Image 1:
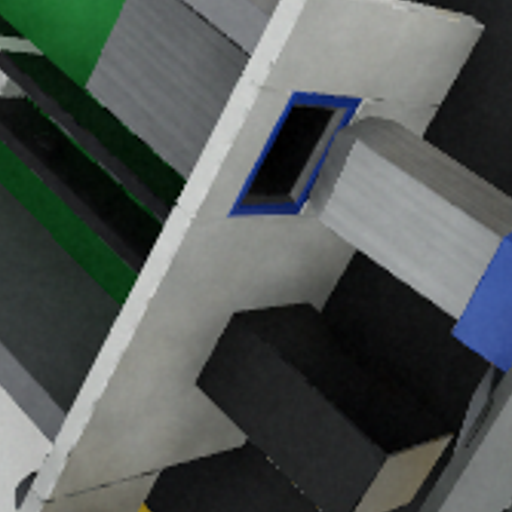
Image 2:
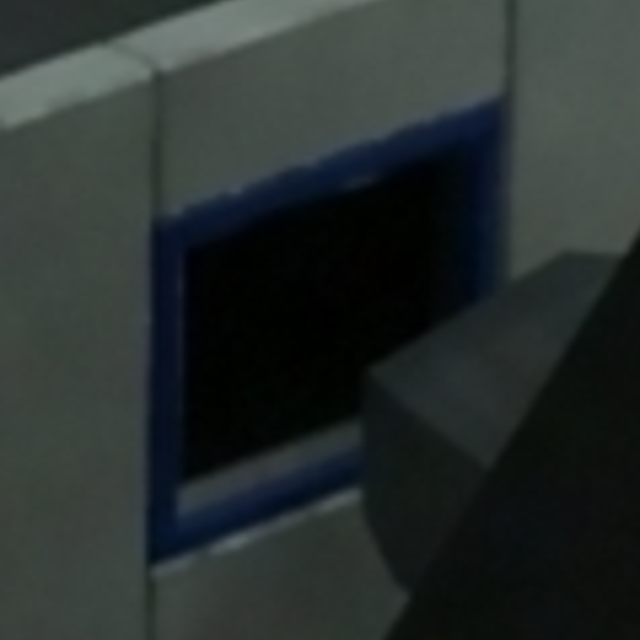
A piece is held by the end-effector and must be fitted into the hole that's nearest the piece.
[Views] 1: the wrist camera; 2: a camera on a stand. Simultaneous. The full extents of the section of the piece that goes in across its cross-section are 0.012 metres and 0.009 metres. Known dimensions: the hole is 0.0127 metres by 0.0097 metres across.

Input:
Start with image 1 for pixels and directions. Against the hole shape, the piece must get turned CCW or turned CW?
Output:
CW
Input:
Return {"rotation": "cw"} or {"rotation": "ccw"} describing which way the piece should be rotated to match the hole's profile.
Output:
{"rotation": "cw"}
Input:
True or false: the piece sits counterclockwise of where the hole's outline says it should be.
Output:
True.
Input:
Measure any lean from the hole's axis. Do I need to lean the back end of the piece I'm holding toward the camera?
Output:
Yes.
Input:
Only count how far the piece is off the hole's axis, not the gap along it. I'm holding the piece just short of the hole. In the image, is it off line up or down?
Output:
up
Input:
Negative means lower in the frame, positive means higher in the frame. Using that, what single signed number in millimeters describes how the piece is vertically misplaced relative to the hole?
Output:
+3.1 mm
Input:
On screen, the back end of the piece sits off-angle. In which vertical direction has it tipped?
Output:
Up
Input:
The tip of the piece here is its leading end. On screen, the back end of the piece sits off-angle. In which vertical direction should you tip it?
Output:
Down
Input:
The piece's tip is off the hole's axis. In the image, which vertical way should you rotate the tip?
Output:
Up
